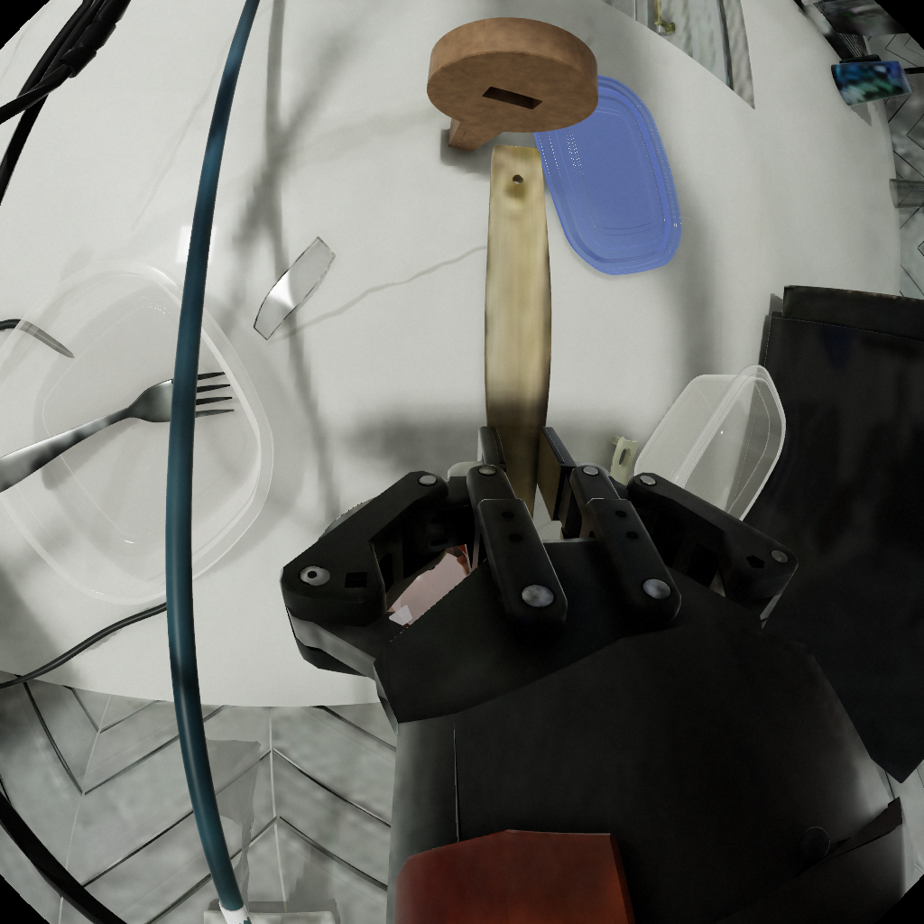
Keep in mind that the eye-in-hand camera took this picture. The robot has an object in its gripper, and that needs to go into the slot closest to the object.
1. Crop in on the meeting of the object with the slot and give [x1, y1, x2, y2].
[370, 20, 650, 300]
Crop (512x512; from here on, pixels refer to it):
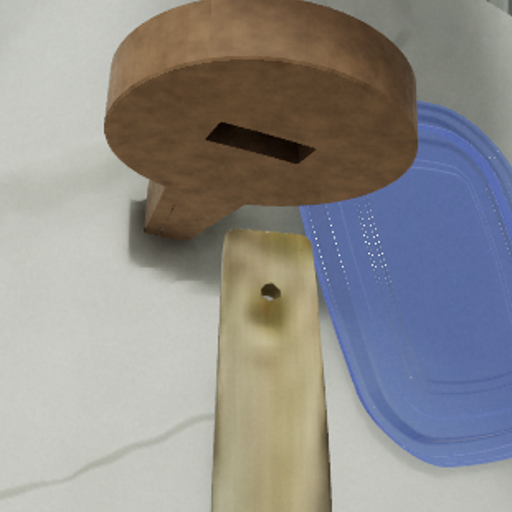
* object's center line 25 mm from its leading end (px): [266, 316]

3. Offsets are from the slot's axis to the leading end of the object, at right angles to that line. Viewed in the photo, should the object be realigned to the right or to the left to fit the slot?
Left

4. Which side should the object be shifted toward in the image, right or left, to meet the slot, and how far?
Left, 3 mm
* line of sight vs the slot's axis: 58 deg
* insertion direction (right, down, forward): [0.06, -0.95, -0.30]
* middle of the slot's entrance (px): [260, 143]

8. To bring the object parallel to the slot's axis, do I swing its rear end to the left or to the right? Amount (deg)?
left, 1 deg

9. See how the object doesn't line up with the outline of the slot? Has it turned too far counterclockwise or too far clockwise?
counterclockwise

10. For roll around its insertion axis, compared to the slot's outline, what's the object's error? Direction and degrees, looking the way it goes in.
Counterclockwise 17°

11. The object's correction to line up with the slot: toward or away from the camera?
Away

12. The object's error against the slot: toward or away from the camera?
Toward
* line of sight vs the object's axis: 54 deg

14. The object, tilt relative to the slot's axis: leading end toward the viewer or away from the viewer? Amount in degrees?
away, 11 deg

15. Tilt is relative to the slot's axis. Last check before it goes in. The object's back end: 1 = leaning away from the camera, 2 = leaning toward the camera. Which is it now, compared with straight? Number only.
2
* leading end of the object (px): [267, 236]
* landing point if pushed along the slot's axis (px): [271, 141]
